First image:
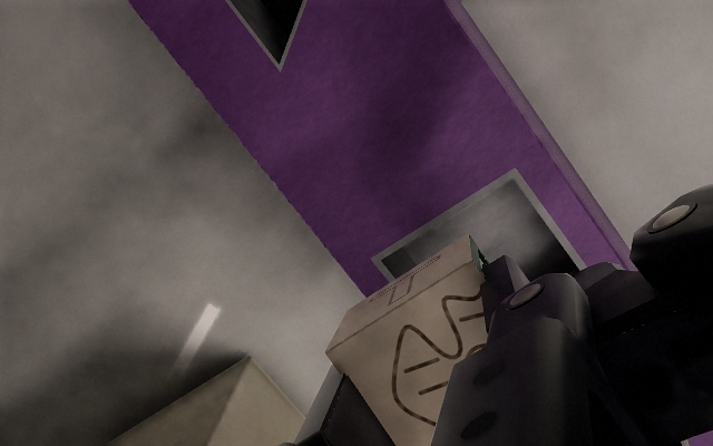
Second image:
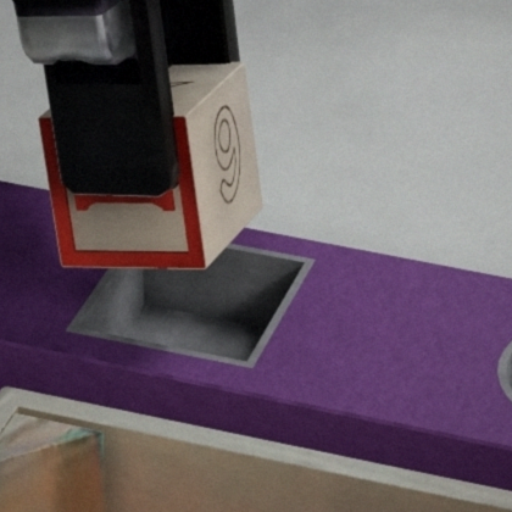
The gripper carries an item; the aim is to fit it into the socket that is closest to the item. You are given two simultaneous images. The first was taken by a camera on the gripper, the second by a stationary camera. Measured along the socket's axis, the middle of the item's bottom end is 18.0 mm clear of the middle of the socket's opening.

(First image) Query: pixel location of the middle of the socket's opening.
(488, 278)
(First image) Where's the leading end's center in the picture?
(446, 329)
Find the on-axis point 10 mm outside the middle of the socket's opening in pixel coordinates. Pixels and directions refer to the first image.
(488, 299)
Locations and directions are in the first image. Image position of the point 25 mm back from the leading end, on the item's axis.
(443, 370)
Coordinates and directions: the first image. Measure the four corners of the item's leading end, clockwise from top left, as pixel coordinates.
(347, 309), (469, 231), (548, 349), (424, 422)
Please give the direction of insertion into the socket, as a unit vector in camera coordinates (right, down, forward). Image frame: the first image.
[0.15, -0.39, 0.91]
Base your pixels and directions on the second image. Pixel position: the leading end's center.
(163, 237)
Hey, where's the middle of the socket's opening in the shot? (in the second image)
(192, 294)
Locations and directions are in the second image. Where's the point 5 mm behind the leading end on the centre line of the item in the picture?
(160, 212)
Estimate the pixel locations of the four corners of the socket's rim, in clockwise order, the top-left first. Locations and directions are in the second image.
(142, 231), (304, 262), (246, 362), (76, 327)
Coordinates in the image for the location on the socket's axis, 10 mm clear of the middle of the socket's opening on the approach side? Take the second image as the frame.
(192, 251)
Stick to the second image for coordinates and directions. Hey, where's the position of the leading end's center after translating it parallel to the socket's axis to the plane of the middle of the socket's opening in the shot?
(164, 316)
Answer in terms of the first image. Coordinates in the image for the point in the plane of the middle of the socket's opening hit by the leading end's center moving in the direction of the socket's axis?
(449, 288)
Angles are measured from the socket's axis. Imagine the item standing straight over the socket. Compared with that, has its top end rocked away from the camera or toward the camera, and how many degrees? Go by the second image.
Away from the camera, 12 degrees.
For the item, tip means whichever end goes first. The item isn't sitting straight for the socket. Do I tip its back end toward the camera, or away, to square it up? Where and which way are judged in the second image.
Toward
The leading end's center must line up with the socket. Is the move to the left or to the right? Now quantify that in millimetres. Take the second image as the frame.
right, 5 mm
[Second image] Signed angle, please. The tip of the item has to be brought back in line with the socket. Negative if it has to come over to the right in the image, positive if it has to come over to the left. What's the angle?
7°
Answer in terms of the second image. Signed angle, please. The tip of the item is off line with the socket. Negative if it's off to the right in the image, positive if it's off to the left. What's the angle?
-7°
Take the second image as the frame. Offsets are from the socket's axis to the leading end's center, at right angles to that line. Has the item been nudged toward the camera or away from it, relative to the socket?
Toward it
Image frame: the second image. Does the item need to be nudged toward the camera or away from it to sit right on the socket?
Away from it
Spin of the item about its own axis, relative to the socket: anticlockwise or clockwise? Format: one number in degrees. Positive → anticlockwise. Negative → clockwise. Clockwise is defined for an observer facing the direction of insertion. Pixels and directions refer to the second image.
-1
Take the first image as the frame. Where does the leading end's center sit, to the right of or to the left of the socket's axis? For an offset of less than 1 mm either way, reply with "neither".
left
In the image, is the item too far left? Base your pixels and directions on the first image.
Yes
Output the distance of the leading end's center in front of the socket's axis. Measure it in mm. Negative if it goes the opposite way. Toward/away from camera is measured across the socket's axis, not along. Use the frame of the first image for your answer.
-3
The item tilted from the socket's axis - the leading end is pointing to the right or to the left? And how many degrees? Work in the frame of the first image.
left, 1°
